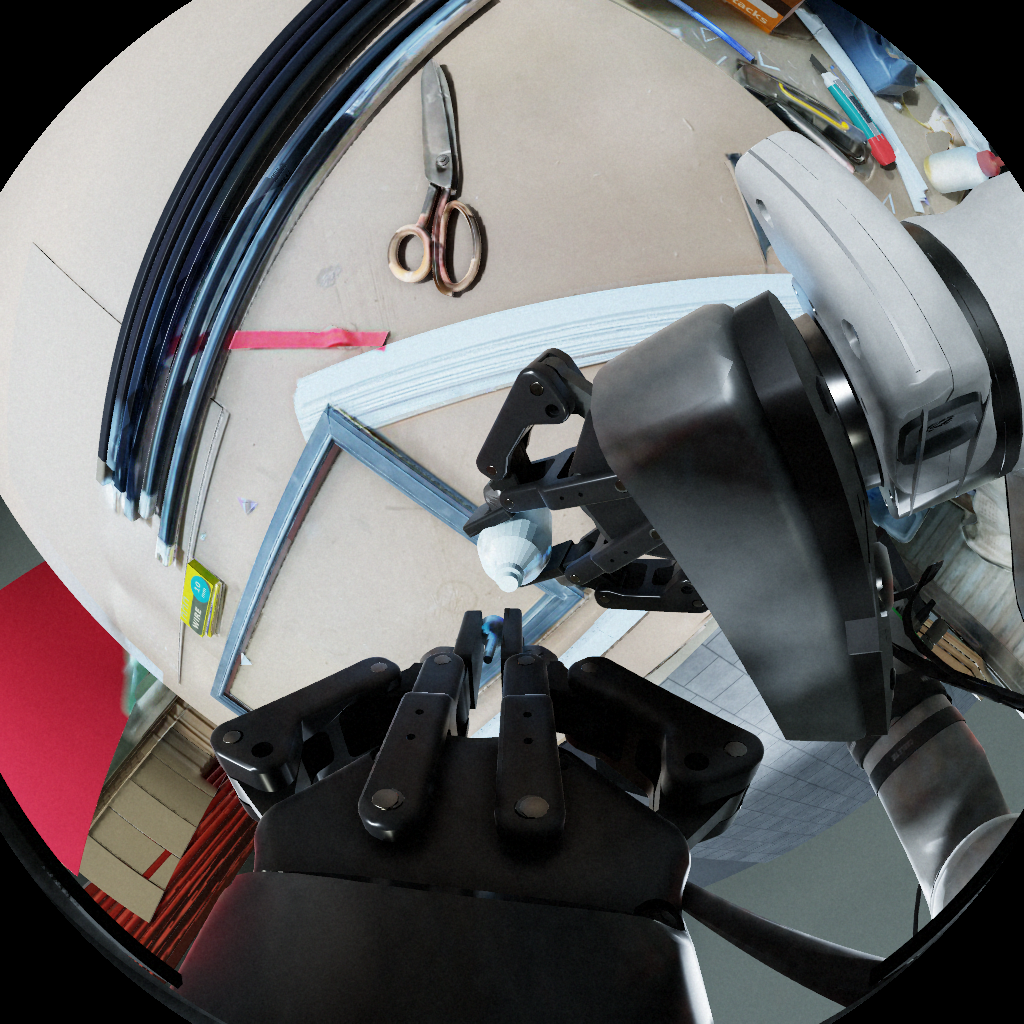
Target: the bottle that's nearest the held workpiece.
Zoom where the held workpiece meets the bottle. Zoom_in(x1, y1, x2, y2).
zoom_in(360, 560, 560, 760)
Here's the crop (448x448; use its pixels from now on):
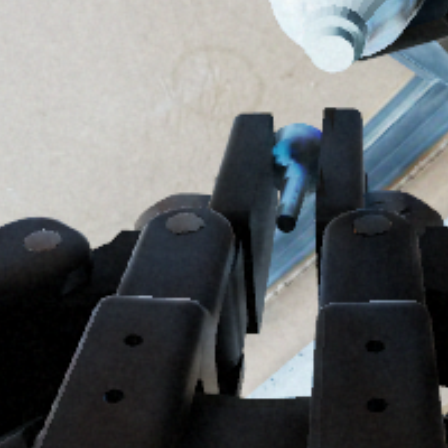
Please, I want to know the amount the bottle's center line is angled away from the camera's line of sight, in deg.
34
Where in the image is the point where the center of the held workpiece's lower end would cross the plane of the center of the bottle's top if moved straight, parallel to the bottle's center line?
(313, 70)
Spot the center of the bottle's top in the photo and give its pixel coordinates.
(332, 54)
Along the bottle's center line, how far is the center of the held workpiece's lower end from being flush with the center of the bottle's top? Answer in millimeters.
28 mm
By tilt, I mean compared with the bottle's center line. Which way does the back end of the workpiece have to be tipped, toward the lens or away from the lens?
Away from the lens
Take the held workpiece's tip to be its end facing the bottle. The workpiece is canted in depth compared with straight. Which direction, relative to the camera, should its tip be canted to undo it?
Toward the camera
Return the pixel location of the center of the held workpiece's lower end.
(299, 157)
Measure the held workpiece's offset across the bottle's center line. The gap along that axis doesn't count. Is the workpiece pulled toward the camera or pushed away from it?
pushed
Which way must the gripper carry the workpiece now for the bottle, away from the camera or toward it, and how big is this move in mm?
Toward the camera, 5 mm.
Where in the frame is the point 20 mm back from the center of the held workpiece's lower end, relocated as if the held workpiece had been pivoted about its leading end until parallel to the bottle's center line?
(288, 234)
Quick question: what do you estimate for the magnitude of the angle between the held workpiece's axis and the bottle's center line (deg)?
22
